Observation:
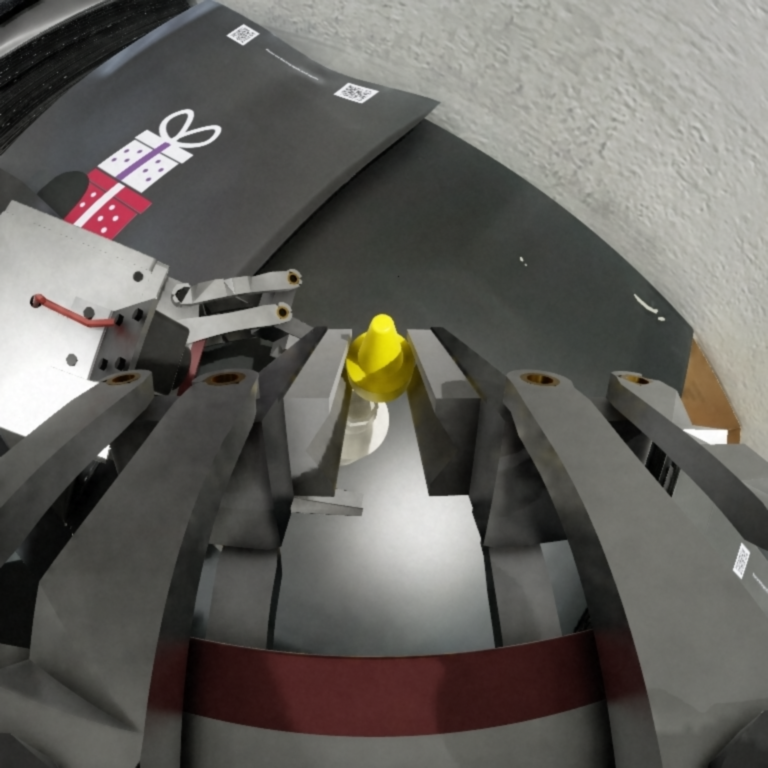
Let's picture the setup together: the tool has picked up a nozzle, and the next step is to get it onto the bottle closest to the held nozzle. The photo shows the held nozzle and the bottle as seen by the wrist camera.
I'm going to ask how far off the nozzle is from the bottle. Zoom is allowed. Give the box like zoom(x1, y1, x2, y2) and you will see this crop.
zoom(300, 310, 460, 470)
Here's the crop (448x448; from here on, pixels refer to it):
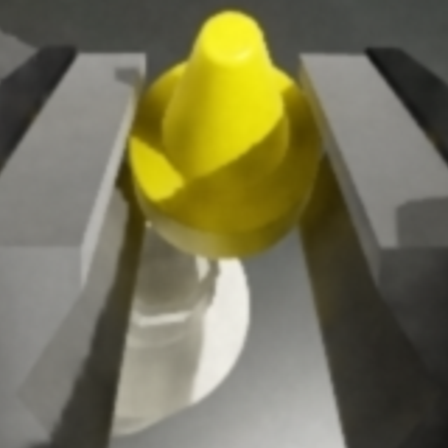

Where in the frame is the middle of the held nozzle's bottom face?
(223, 176)

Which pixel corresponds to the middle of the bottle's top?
(159, 256)

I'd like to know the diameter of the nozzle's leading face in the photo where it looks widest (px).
177 px

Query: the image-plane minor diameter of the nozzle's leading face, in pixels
165 px

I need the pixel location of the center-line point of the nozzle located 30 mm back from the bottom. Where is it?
(229, 57)

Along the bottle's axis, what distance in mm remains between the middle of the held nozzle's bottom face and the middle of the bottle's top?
Unclear from nearly end-on: roughly 12 to 26 mm. A side view would help.

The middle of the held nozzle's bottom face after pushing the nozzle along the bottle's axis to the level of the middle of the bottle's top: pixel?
(205, 206)

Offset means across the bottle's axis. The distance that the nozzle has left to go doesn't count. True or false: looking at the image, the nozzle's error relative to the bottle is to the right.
True

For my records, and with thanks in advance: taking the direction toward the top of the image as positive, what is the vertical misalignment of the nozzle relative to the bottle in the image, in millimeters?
+6.6 mm

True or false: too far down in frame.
False

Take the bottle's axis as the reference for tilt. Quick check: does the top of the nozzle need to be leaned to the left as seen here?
No.

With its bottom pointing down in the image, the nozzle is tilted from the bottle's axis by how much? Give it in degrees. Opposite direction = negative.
+5
